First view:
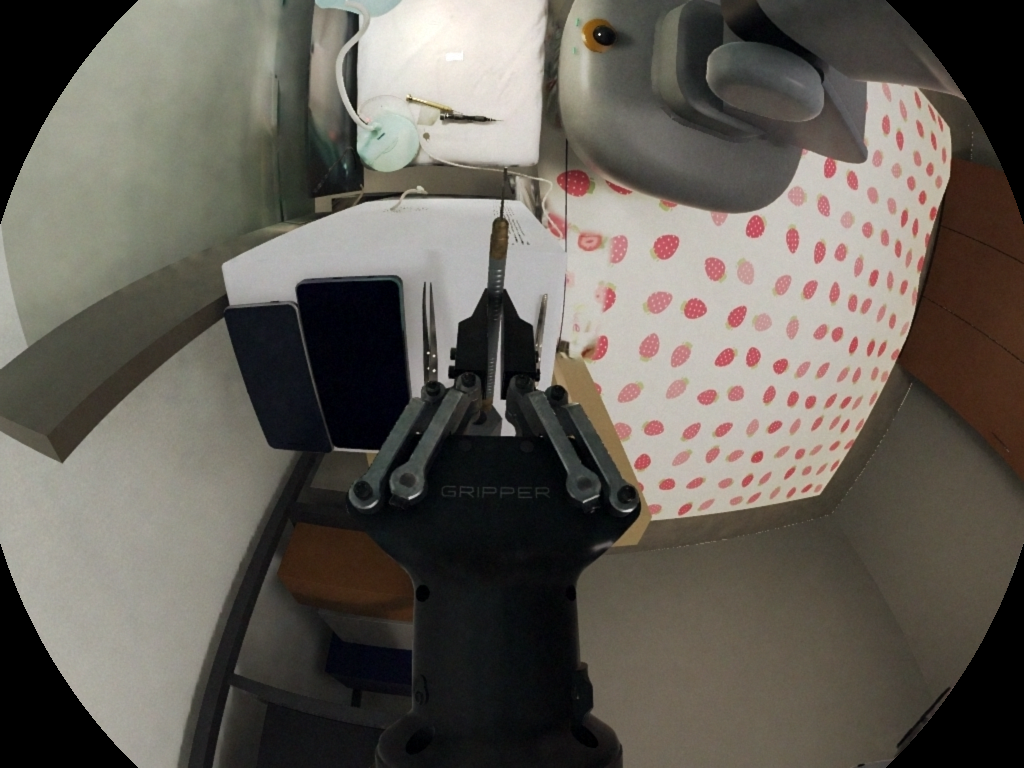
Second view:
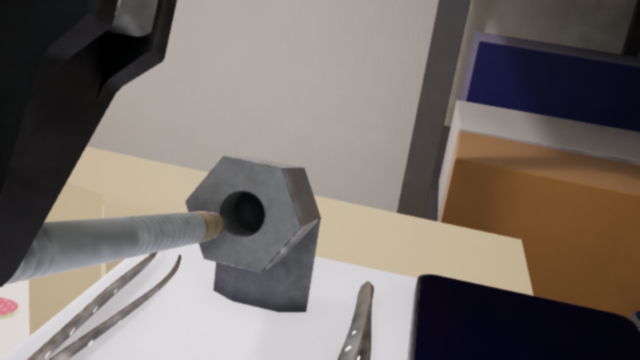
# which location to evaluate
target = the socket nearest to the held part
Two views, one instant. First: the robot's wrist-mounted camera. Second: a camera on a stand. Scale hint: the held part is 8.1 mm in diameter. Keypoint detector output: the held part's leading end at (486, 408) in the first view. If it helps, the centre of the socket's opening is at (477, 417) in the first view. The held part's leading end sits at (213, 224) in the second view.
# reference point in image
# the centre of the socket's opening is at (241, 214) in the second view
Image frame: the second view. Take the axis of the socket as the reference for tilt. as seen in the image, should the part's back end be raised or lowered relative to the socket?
it should be lowered.
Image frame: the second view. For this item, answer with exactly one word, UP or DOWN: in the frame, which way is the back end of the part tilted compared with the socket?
UP
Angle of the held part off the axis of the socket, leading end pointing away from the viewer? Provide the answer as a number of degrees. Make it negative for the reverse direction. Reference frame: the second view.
1
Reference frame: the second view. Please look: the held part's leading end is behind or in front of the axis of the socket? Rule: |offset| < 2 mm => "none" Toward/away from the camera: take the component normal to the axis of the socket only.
behind
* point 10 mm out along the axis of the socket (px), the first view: (477, 408)
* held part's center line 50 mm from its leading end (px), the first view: (489, 359)
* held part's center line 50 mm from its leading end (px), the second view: (133, 236)
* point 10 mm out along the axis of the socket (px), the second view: (231, 216)
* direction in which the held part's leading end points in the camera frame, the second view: [0.15, 0.03, 0.99]
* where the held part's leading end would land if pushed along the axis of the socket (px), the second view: (218, 223)
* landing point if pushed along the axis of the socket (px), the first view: (486, 413)
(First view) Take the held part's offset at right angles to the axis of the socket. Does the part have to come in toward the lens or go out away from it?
in
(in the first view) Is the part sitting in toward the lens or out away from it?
out
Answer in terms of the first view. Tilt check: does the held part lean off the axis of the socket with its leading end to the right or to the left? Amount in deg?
0 degrees
